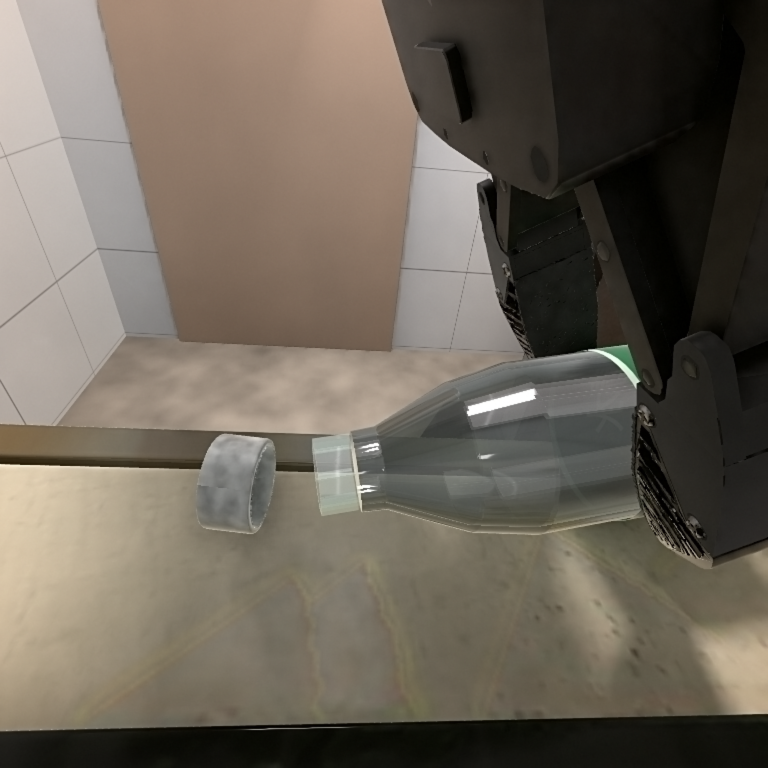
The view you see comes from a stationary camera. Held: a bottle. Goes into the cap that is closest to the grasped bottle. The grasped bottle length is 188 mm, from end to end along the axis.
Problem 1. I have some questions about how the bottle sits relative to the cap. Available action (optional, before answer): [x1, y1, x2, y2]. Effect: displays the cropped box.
[140, 300, 540, 700]
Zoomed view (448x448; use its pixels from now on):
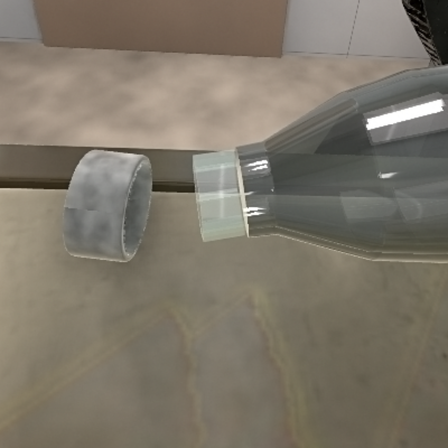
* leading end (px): x=198, y=198
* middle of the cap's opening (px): x=138, y=207
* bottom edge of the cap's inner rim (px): x=130, y=255
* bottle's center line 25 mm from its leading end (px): x=286, y=184
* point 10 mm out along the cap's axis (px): x=173, y=211
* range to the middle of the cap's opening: 14.5 cm
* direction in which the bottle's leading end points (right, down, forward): [-0.98, 0.13, -0.14]
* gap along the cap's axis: 16.4 mm
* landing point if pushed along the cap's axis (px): x=139, y=191
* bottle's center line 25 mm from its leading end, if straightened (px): x=287, y=208
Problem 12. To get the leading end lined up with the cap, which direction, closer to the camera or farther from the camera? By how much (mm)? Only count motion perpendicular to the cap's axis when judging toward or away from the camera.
1.7 mm farther
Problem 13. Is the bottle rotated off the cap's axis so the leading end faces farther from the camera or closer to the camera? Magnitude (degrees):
5° closer
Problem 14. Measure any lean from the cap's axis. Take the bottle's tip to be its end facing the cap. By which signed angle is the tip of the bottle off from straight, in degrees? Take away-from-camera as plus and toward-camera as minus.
-5°
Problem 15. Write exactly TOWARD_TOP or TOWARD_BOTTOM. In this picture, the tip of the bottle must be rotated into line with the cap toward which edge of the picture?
TOWARD_TOP
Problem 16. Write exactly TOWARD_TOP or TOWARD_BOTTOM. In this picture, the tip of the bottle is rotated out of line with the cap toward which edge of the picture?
TOWARD_BOTTOM
